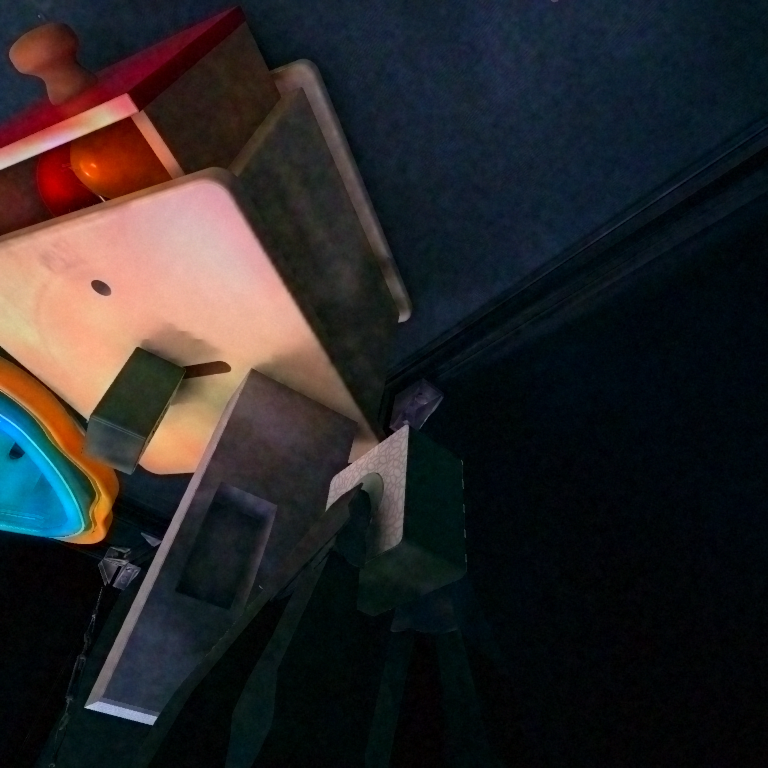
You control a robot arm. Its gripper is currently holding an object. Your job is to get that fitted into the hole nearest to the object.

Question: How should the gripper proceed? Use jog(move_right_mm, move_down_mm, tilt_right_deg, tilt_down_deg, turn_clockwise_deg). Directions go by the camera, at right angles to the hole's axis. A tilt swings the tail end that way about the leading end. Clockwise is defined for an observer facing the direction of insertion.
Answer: jog(-25.5, -5.5, -8, 6, 1)

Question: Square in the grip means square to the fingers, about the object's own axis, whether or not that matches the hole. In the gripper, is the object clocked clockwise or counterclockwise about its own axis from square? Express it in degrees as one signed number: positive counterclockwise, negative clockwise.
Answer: 1
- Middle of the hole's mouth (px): x=230, y=544
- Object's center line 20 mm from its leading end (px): x=393, y=518
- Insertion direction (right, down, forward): [-0.53, 0.49, 0.69]
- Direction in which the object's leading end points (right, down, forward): [-0.64, 0.53, 0.56]
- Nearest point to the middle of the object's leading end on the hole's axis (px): x=272, y=509
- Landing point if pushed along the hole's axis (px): x=299, y=572
